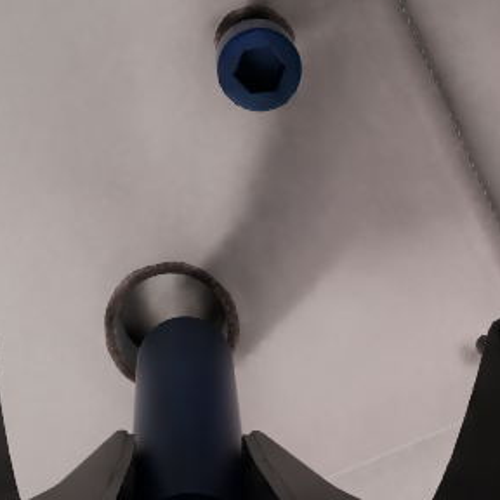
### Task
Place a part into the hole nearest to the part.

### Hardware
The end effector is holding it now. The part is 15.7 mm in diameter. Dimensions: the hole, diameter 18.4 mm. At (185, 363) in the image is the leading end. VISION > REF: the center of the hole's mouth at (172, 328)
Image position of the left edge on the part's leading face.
(136, 363)
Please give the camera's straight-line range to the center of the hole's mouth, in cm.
19.9 cm
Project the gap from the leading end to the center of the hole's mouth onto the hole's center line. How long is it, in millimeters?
4.5 mm
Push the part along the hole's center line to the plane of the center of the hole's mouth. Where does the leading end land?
(184, 350)
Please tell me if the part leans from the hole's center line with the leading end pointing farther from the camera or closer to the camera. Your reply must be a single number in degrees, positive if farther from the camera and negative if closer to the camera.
1
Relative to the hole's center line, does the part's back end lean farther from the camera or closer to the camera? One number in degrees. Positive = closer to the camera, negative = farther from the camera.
1
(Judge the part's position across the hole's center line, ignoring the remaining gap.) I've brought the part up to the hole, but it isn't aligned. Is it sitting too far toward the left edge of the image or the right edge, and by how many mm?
The right edge, 2.1 mm
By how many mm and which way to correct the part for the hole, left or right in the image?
2.1 mm left
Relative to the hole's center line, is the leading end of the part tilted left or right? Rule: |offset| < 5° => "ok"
ok
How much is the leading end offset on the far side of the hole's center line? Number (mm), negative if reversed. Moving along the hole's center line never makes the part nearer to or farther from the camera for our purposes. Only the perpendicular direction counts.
3.6
